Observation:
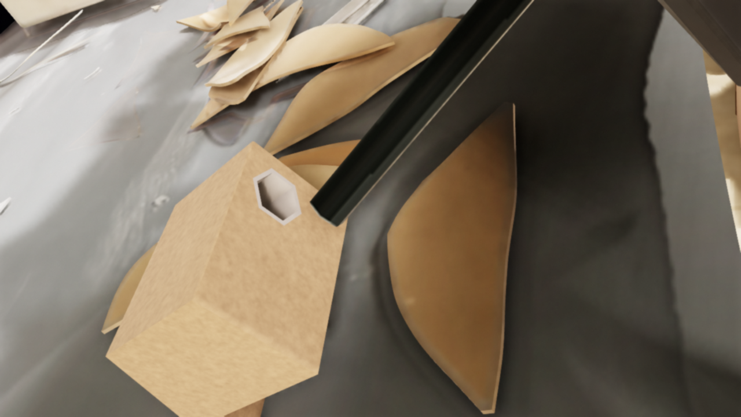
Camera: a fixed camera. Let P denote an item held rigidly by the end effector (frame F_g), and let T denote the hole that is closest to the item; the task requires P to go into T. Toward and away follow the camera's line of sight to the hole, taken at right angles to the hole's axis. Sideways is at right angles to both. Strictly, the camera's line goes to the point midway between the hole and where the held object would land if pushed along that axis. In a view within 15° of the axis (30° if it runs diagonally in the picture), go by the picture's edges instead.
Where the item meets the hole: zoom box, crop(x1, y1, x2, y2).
crop(190, 60, 500, 370)
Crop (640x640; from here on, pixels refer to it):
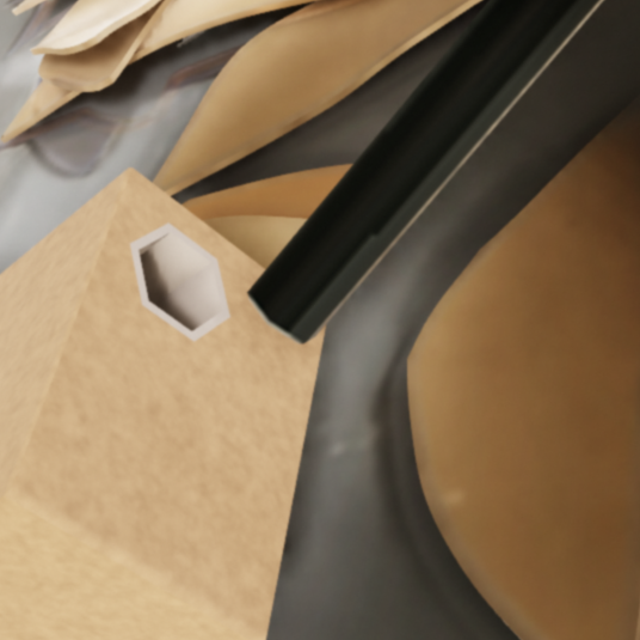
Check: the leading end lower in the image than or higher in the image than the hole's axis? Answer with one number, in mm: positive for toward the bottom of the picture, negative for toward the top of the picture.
9.2
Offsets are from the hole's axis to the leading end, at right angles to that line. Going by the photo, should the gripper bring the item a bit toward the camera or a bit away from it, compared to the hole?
A bit away from the camera, 4.7 mm.
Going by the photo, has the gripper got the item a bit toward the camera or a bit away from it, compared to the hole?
A bit toward the camera, 4.7 mm.
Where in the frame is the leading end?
[278, 319]
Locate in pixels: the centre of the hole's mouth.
[181, 281]
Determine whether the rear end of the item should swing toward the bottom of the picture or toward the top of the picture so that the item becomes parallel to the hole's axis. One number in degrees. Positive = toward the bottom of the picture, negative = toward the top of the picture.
15
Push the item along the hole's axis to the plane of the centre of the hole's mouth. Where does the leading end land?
[205, 366]
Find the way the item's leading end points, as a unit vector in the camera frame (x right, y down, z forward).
[-0.63, 0.73, 0.26]
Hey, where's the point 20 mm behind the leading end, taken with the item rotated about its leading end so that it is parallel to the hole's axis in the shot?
[417, 228]
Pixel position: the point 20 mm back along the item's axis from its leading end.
[401, 172]
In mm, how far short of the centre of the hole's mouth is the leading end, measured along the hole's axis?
11.8 mm
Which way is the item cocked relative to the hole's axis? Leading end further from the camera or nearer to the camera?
nearer
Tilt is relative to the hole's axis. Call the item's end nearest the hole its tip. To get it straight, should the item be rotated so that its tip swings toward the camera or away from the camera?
Away from the camera
